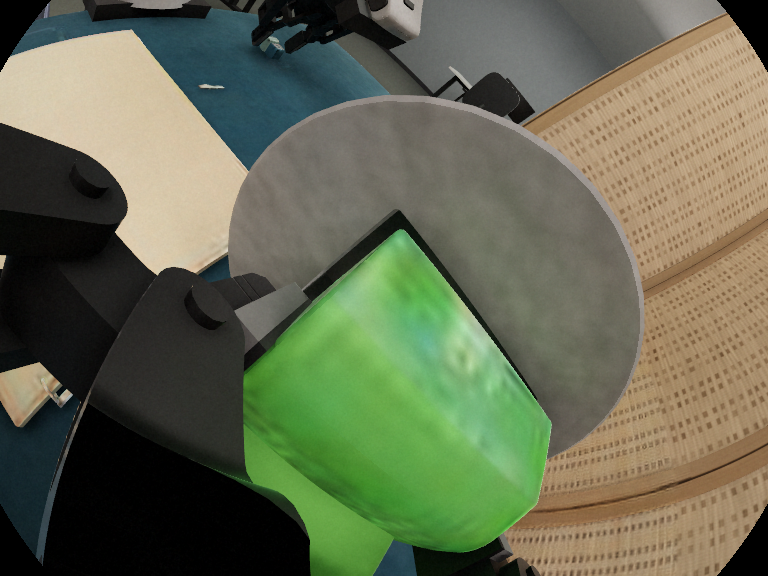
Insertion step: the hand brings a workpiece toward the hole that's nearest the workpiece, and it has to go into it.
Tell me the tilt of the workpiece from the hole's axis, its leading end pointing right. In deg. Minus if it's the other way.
+1

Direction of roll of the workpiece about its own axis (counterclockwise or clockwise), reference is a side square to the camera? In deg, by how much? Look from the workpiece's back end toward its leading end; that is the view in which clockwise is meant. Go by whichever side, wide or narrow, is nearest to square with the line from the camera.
28° clockwise

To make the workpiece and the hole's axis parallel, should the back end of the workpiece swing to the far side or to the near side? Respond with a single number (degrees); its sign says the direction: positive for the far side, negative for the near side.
-3

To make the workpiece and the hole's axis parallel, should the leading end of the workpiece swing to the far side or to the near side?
Far side

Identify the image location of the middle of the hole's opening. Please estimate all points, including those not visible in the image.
[392, 356]

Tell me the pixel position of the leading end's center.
[402, 374]

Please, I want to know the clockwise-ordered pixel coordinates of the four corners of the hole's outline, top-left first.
[276, 312], [397, 206], [538, 400], [389, 432]

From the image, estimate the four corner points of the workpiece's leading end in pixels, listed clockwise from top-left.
[283, 326], [403, 225], [553, 422], [401, 444]

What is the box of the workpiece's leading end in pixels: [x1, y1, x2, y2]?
[283, 225, 553, 444]

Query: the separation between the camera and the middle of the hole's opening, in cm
8.9 cm

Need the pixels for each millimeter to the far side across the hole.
2.2

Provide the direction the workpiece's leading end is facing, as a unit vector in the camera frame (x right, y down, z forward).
[0.45, -0.52, 0.73]

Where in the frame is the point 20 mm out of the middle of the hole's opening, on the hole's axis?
[360, 407]

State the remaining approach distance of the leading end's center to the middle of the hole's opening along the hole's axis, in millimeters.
5.0 mm

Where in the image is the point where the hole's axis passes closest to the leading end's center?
[385, 367]

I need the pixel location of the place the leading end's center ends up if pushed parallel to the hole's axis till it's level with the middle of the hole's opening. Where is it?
[409, 363]
